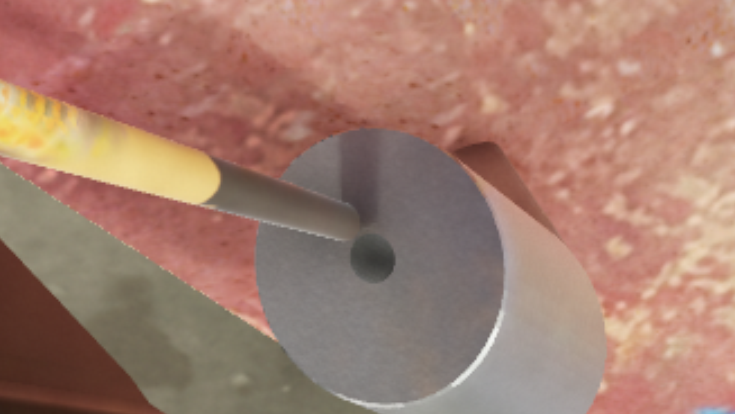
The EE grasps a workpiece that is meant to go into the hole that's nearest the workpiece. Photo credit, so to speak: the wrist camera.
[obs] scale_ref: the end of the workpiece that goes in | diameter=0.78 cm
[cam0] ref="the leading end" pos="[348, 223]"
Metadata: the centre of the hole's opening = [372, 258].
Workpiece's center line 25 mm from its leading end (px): [280, 202]
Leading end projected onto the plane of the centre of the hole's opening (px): [358, 229]
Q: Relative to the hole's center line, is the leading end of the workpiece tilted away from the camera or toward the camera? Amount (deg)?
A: 0°
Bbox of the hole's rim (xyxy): [349, 233, 394, 283]
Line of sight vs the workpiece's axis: 28°
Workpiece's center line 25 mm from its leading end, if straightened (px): [288, 186]
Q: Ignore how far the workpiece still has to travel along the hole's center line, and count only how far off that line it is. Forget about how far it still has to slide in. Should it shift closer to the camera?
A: Yes
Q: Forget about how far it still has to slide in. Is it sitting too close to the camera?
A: No
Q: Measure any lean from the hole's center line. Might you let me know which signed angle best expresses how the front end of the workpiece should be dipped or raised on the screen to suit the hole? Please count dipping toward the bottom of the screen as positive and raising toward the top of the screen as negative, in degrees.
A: +7°
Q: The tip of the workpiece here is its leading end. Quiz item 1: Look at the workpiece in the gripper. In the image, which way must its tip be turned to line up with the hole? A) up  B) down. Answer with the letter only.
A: B
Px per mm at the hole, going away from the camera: 5.4
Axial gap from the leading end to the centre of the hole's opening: 4.4 mm
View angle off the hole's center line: 25°
